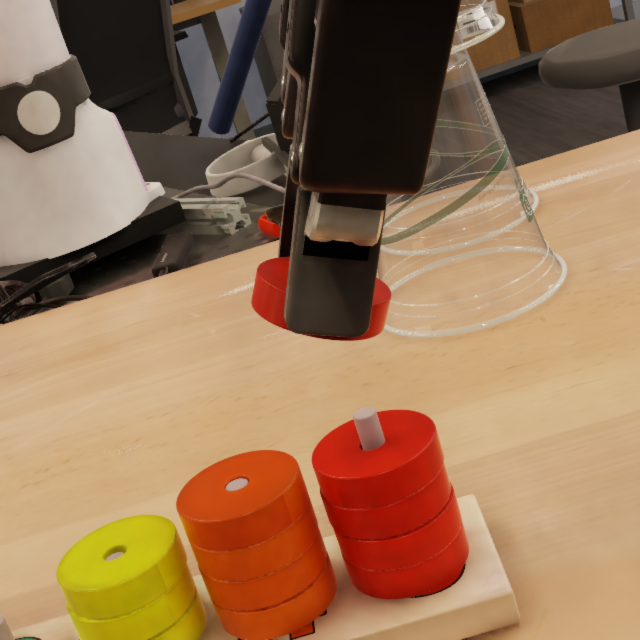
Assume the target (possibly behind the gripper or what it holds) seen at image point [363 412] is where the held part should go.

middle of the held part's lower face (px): (317, 314)
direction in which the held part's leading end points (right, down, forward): [-0.19, 0.92, 0.34]
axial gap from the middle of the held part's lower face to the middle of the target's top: 32 mm
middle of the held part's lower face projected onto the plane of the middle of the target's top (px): (350, 415)

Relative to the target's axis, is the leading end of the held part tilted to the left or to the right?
left

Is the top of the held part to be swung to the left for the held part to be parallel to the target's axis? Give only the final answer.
yes
